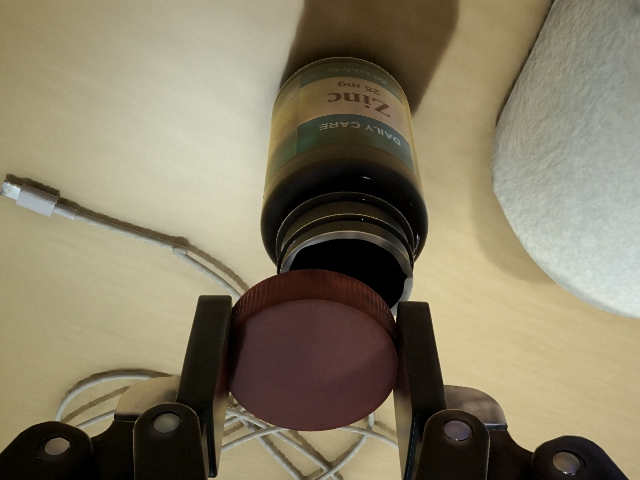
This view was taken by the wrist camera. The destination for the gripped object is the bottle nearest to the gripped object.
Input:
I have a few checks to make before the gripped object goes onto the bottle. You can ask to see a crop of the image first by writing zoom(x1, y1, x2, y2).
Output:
zoom(160, 150, 490, 480)
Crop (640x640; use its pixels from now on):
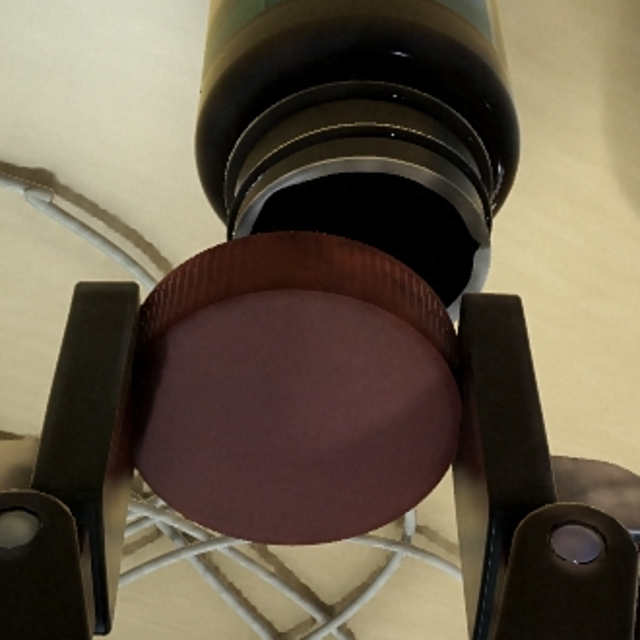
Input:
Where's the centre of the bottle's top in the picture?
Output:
(360, 262)
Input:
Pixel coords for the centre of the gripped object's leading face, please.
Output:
(293, 366)
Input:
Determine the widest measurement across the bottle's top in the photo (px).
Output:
261
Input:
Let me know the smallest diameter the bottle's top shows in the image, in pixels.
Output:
194
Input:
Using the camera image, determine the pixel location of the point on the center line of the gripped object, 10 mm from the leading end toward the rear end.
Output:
(292, 421)
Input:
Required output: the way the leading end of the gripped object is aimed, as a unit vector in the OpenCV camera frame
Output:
[0.00, -0.54, 0.84]
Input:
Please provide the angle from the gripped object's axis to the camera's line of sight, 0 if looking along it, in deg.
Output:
40
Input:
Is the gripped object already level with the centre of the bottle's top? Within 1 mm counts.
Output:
no
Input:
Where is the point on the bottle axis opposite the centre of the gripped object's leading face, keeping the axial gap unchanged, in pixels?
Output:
(363, 367)
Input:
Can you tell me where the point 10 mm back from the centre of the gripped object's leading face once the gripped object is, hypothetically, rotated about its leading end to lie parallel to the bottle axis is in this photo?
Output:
(291, 428)
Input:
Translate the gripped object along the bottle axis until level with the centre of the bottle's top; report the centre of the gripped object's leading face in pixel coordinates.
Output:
(295, 261)
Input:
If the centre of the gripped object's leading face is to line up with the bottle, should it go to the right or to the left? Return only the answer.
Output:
right
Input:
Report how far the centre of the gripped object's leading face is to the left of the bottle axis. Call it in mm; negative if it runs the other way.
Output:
9
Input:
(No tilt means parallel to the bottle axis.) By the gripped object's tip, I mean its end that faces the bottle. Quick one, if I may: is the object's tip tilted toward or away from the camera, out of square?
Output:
Away
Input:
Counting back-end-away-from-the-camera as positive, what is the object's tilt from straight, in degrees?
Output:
-6 degrees
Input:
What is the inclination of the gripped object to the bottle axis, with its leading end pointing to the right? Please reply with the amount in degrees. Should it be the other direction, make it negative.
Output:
-1
